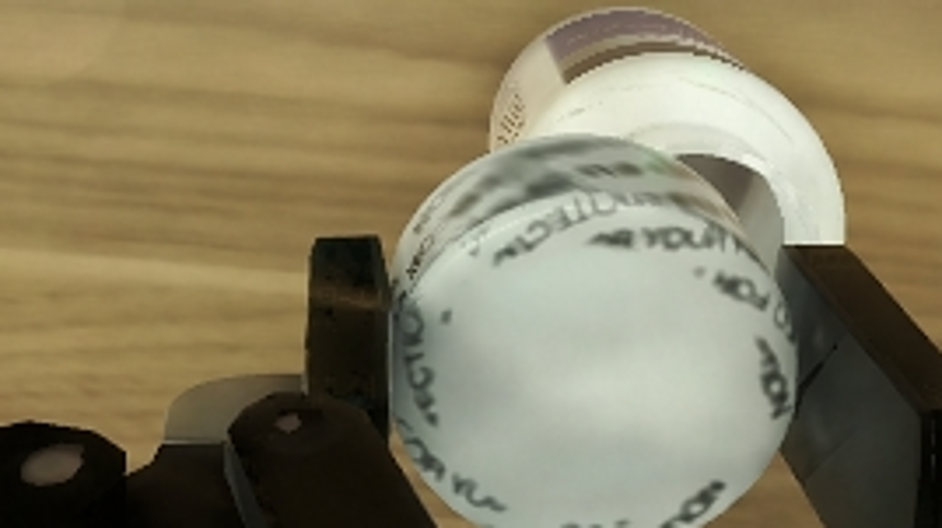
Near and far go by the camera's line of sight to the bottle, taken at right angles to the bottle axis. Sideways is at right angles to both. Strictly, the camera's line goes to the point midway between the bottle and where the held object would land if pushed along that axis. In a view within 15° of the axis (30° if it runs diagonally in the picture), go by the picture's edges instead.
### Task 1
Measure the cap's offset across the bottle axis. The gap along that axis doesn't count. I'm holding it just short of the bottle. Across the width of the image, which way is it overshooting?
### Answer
To the left.
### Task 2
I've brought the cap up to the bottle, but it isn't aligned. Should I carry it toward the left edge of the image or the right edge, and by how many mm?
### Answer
The right edge, 15 mm
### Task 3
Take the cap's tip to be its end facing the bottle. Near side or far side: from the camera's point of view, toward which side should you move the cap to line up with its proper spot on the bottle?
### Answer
Far side
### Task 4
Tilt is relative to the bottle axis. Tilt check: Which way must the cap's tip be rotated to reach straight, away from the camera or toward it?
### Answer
The tip must be rotated 13.4° away from the camera.
